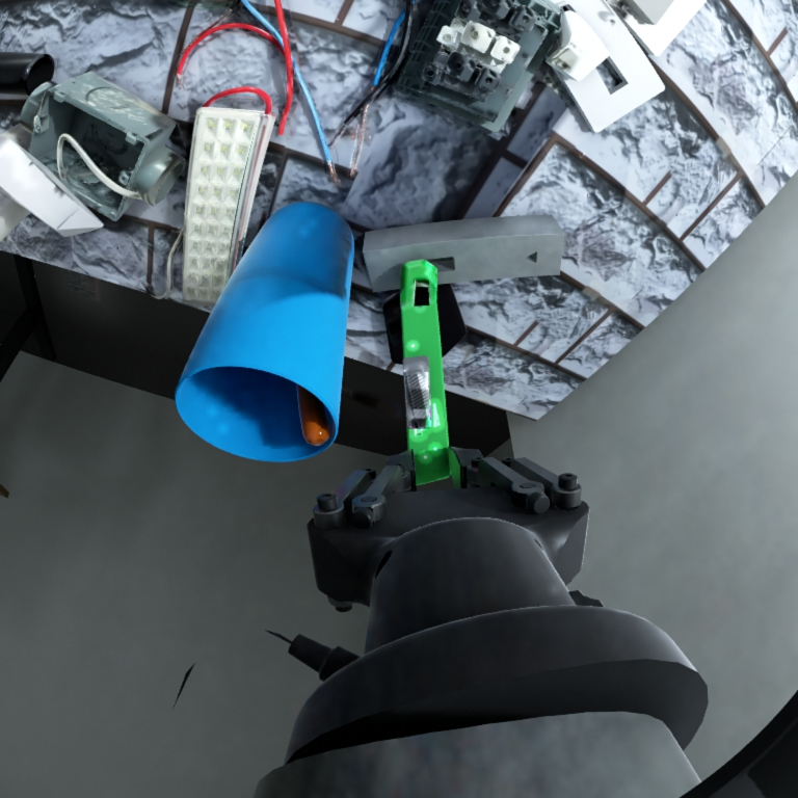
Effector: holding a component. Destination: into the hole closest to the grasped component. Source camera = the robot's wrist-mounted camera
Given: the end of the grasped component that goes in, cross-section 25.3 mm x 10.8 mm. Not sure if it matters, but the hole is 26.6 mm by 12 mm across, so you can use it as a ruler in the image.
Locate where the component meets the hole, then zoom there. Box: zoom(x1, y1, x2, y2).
zoom(330, 190, 520, 380)
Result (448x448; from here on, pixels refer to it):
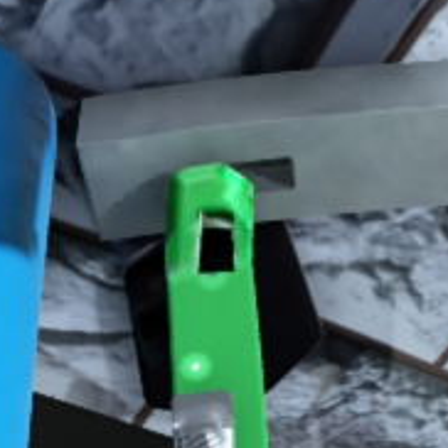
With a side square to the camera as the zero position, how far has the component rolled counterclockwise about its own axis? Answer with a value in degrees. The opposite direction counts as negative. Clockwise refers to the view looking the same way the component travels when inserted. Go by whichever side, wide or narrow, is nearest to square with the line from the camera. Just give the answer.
-1
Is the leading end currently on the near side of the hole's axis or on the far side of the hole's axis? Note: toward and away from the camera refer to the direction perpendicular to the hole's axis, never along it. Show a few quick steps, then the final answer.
Leading end at (206, 170), hole at (250, 177)
Gap along the axis ≈ 2.6 mm
Pushed straight in, it lands at (206, 166)
Its miss has a component of 15.1 px to the near side
Scale that way ≈ 2.74 px/mm
Offset = 15.1 / 2.74 = 5.5 mm
Final answer: near side
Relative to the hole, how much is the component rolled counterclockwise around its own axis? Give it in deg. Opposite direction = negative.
-6
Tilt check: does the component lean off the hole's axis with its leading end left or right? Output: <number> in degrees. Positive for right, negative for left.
+2
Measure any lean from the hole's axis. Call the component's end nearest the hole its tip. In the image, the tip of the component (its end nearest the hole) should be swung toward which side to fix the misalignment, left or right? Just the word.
left
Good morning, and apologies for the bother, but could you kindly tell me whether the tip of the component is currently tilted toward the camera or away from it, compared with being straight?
Toward
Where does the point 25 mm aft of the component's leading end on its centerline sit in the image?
(210, 242)
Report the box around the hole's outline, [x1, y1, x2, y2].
[204, 156, 295, 198]
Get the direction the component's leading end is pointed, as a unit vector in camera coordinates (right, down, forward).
[-0.02, -0.97, 0.24]
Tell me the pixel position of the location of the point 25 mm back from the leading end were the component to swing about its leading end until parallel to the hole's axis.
(210, 219)
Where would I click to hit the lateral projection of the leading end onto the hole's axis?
(251, 182)
